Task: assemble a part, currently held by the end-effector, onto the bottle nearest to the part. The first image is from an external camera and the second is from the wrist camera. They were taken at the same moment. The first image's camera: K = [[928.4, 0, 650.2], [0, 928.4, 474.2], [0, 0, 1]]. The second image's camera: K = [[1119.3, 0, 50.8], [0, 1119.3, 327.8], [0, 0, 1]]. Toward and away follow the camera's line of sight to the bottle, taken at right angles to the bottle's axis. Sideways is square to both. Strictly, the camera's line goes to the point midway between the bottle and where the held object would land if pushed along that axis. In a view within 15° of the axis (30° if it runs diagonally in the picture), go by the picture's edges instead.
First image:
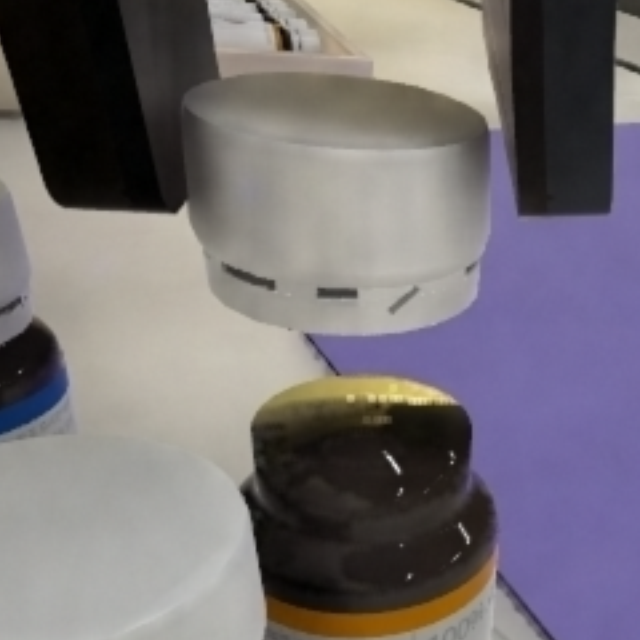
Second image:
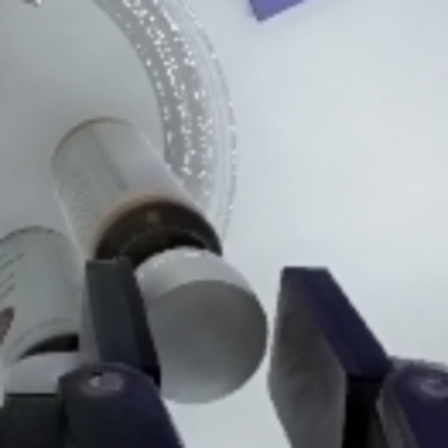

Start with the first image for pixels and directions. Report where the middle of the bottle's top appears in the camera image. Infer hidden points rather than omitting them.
(364, 424)
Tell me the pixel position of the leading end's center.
(348, 280)
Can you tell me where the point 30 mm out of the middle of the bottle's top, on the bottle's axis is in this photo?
(356, 51)
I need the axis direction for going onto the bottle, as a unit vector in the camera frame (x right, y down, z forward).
[-0.15, 0.83, 0.54]
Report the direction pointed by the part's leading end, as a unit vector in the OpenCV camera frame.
[-0.14, 0.83, 0.54]
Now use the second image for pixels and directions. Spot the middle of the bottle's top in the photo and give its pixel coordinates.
(169, 287)
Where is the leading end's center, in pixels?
(180, 307)
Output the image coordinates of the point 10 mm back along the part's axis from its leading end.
(195, 334)
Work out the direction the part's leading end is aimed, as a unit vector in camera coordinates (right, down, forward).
[-0.12, -0.43, 0.90]
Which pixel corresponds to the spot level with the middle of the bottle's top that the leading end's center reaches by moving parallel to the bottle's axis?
(163, 277)
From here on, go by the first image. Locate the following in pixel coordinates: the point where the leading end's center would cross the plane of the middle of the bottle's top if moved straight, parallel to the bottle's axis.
(352, 413)
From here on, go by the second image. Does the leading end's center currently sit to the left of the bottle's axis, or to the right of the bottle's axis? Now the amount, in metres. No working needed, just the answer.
0.0001 m left
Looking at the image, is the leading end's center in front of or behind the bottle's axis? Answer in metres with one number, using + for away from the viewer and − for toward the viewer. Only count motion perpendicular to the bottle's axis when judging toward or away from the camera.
-0.0022
